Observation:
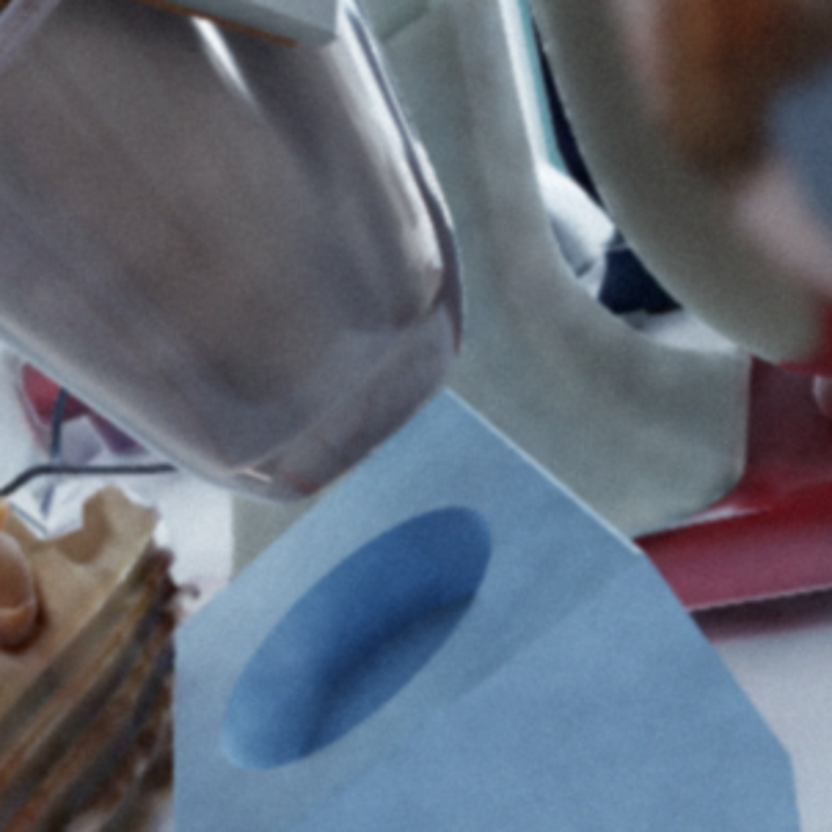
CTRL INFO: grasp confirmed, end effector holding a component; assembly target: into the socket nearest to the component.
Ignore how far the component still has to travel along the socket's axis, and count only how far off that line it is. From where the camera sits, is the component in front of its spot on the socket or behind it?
behind
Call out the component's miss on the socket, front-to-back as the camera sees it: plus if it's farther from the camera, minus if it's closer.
+7 mm
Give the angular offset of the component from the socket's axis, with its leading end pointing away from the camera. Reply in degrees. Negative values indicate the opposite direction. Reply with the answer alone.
0
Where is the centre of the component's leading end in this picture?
(361, 414)
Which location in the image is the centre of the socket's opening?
(345, 634)
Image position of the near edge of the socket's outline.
(387, 701)
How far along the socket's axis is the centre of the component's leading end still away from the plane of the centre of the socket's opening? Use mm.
22 mm
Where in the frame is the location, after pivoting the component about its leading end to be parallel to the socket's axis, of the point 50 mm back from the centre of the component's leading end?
(123, 125)
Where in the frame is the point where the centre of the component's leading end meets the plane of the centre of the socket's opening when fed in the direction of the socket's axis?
(447, 519)
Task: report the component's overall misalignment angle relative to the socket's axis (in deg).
0°
